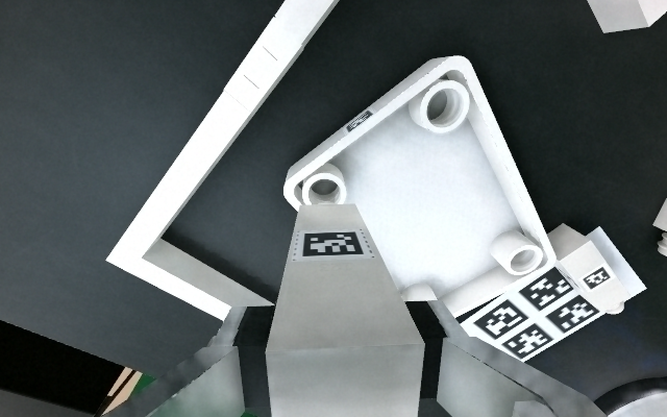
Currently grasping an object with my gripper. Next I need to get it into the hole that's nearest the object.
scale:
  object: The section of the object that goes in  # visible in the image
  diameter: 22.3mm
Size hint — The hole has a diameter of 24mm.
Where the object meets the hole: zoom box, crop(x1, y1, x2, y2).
crop(190, 110, 410, 330)
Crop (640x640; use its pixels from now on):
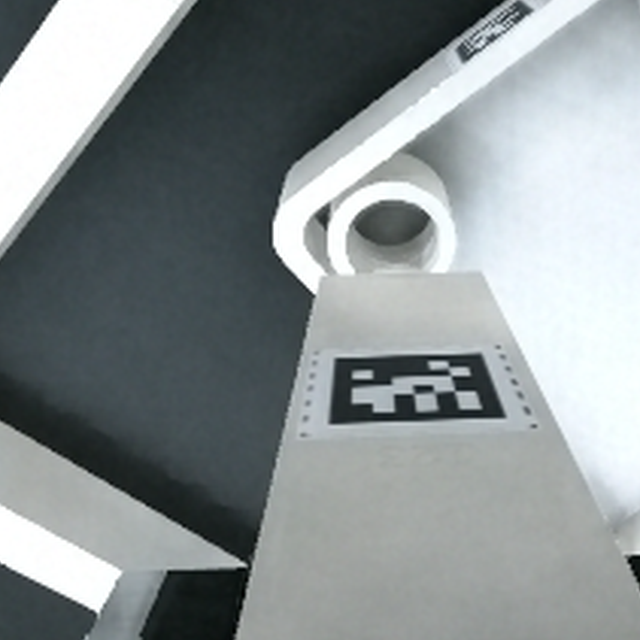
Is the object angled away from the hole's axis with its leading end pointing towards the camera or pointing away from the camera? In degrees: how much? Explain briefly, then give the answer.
Leading end at (398, 306)
50 mm back along its center line: (408, 403)
If it were straight, that would be at (409, 449)
The difference has a component of 43.4 px towards the camera
At about 5.04 px/mm, that's 43.4 / 5.04 = 8.6 mm
Its back end leans asin(8.6 / 50) = 10° that way, so its leading end points away from the camera
So: Away, 10°
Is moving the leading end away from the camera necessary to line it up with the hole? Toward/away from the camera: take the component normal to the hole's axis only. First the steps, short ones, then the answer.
Leading end at (398, 306), hole at (393, 244)
Gap along the axis ≈ 30.4 mm
Pushed straight in, it lands at (394, 251)
Its miss has a component of 6.4 px away from the camera
Scale that way ≈ 3.61 px/mm
Offset = 6.4 / 3.61 = 1.8 mm
So: No
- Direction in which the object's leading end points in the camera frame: [-0.06, -0.28, 0.96]
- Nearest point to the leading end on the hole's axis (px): (397, 299)
